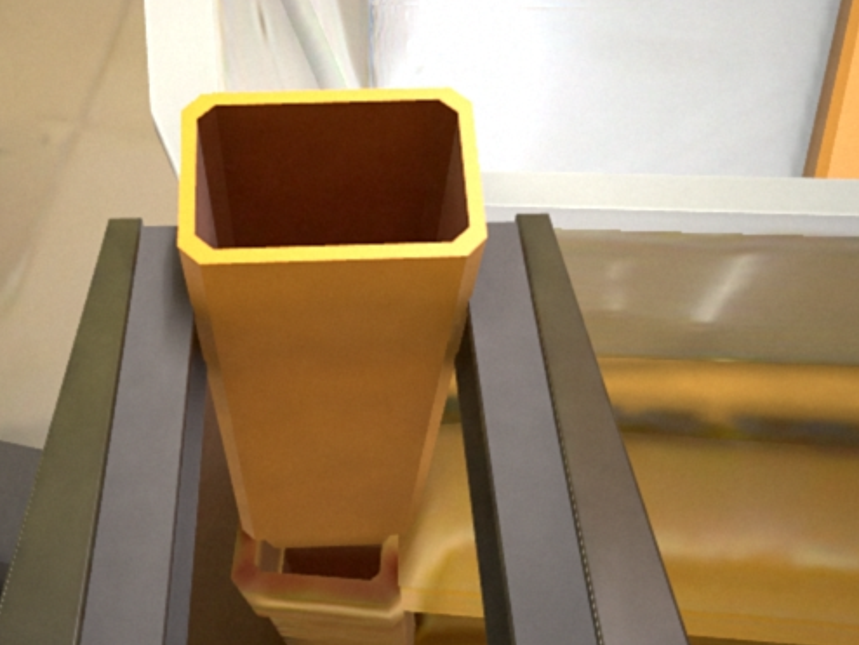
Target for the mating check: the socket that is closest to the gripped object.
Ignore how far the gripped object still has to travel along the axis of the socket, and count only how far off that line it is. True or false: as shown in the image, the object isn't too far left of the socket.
True
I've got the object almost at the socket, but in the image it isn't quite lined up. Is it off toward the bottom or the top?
top
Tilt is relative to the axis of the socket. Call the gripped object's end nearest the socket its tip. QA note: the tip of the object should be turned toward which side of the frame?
Right
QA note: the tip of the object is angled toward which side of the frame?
Left
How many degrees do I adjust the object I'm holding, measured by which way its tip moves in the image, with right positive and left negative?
4.7°
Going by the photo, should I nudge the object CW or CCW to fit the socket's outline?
Nudge it 7.8° CW.
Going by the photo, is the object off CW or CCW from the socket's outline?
It's off 7.8° CCW.
